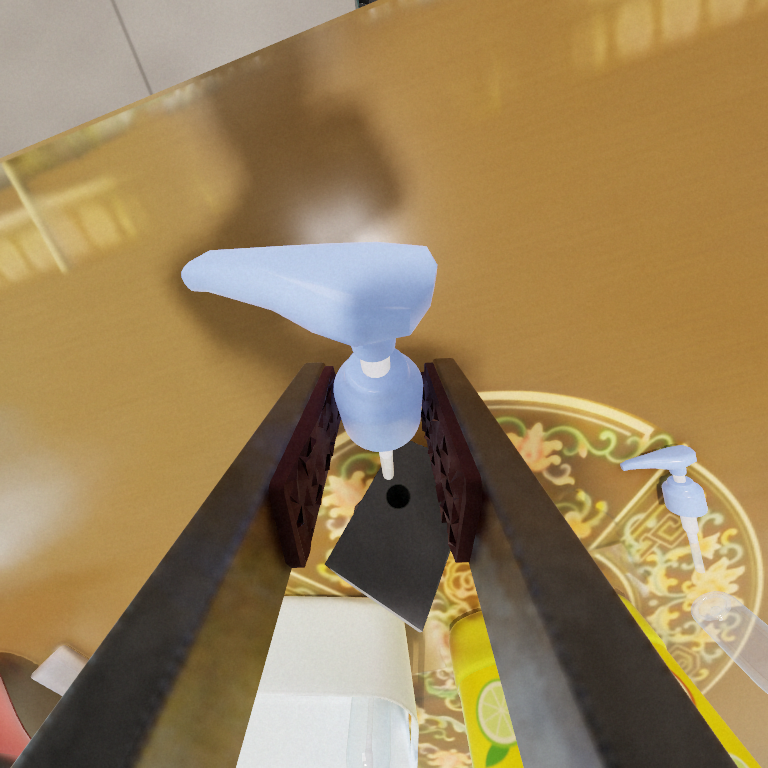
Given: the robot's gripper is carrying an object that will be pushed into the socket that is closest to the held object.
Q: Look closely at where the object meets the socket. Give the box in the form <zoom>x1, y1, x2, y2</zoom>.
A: <zoom>330, 450, 430, 550</zoom>
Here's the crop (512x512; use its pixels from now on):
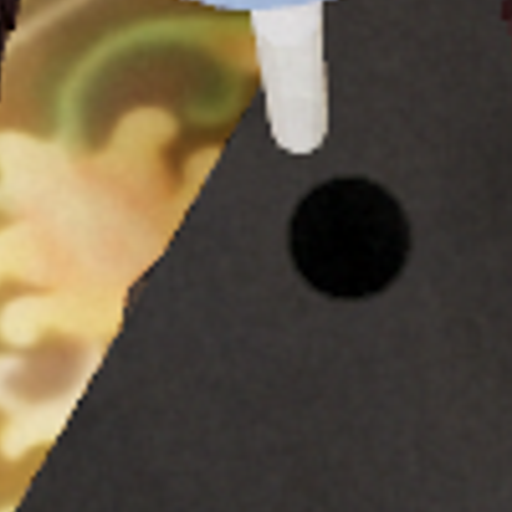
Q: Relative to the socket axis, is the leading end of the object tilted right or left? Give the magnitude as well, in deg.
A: 0°
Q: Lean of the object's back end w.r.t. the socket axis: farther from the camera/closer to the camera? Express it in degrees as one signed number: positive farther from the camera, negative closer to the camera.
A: -9
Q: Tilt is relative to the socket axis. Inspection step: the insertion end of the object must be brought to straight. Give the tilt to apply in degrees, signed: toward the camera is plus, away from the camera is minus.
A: 9°
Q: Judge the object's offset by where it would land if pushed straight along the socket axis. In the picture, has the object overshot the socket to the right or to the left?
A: It has overshot to the left.
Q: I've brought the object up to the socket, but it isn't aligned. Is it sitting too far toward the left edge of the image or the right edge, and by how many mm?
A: The left edge, 3.5 mm
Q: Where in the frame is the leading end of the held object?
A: (299, 124)
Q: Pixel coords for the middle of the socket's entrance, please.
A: (348, 236)
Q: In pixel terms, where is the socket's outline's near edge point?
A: (355, 298)
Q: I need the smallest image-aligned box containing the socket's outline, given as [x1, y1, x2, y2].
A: [289, 178, 408, 297]
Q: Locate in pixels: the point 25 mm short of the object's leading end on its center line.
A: (288, 26)
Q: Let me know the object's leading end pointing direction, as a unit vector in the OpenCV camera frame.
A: [0.04, 0.54, 0.84]
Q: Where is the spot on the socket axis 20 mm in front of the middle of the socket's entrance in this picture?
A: (342, 154)
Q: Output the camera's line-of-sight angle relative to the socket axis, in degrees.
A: 20°
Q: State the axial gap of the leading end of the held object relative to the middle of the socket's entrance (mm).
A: 27.7 mm
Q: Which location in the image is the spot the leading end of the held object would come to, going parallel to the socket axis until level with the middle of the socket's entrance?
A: (314, 242)
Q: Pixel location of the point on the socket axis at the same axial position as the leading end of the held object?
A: (339, 117)
